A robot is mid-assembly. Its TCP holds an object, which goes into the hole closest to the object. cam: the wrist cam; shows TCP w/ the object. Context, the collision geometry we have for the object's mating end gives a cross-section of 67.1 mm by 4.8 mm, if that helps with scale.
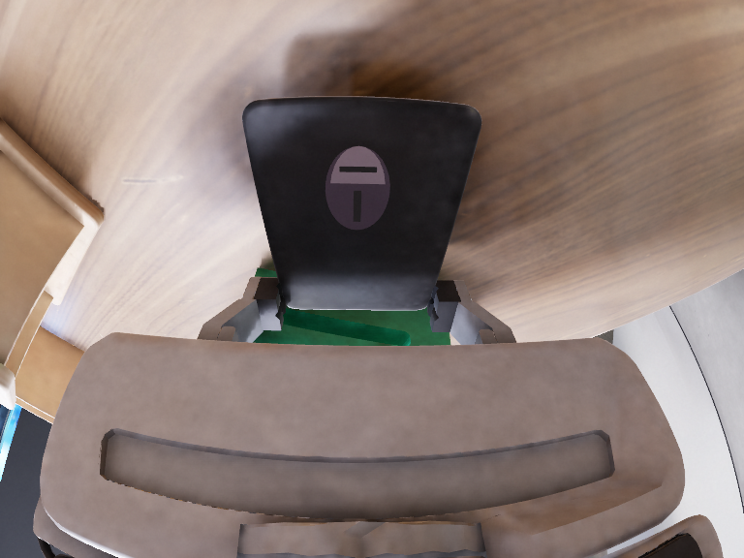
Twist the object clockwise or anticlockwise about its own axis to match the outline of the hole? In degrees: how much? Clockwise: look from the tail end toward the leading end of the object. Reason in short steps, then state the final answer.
Across its leading end, its midline runs from (291, 306) to (423, 307)
Matched to the hole, that would run from (291, 304) to (423, 310)
So it's rolled about 3° anticlockwise
So: 3 degrees clockwise
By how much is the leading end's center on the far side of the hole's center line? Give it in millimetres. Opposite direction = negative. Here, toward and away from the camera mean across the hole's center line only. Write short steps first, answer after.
Leading end at (357, 307), hole at (345, 328)
Gap along the axis ≈ 21.6 mm
Pushed straight in, it lands at (346, 331)
Its miss has a component of 2.3 px nearer to the camera
Scale that way ≈ 1.6 px/mm
Offset = 2.3 / 1.6 = 1.4 mm
So: -1.4
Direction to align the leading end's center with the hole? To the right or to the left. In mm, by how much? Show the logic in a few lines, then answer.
Leading end at (357, 307), hole at (345, 328)
Gap along the axis ≈ 21.6 mm
Pushed straight in, it lands at (346, 331)
Its miss has a component of 1.2 px to the right
Scale that way ≈ 1.94 px/mm
Offset = 1.2 / 1.94 = 0.6 mm
So: 0.6 mm left
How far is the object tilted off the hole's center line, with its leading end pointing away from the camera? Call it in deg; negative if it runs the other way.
+8
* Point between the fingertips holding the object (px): (357, 288)
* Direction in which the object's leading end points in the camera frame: [-0.05, 0.61, 0.79]
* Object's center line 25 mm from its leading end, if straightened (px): (373, 273)
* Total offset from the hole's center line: 1.6 mm
